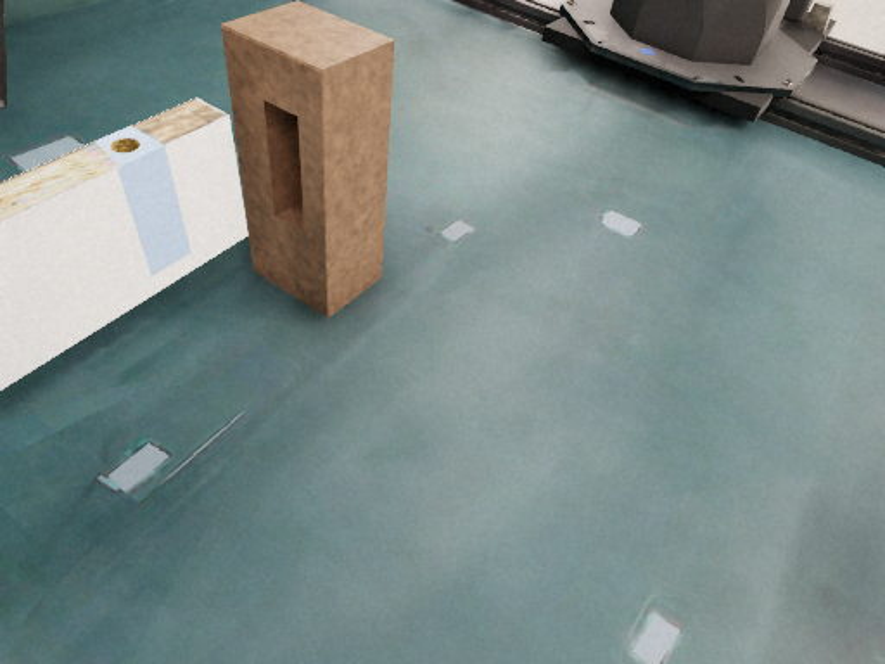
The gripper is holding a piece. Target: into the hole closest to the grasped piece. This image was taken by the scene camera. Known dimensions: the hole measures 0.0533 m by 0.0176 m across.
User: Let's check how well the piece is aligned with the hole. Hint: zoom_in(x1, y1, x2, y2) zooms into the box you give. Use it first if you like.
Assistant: zoom_in(0, 30, 480, 510)
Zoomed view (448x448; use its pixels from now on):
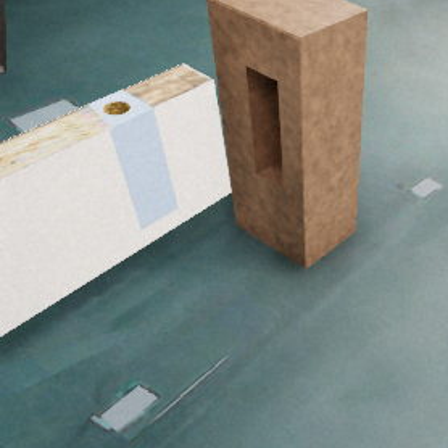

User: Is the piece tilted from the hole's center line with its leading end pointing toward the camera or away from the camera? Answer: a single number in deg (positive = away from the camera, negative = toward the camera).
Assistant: -1.4

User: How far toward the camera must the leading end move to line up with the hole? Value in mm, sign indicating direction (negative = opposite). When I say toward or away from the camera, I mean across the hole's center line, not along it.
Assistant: -1.4

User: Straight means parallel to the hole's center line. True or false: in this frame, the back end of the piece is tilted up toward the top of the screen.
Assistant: False

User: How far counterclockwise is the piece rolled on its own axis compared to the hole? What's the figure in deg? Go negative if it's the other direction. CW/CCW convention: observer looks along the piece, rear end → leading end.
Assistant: -1.0

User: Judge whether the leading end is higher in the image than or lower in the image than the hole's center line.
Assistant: higher

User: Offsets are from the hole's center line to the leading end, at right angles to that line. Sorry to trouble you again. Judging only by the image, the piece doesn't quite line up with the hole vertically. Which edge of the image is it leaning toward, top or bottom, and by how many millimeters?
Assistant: Top, 9.8 mm
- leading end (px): (209, 132)
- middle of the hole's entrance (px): (265, 131)
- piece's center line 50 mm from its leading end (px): (97, 191)
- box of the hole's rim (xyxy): [245, 65, 283, 190]
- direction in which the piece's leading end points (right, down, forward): [0.58, -0.56, 0.59]
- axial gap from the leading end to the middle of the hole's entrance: 25.2 mm
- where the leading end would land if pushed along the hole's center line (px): (255, 109)
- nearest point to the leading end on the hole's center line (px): (220, 155)
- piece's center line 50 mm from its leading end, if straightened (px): (95, 187)
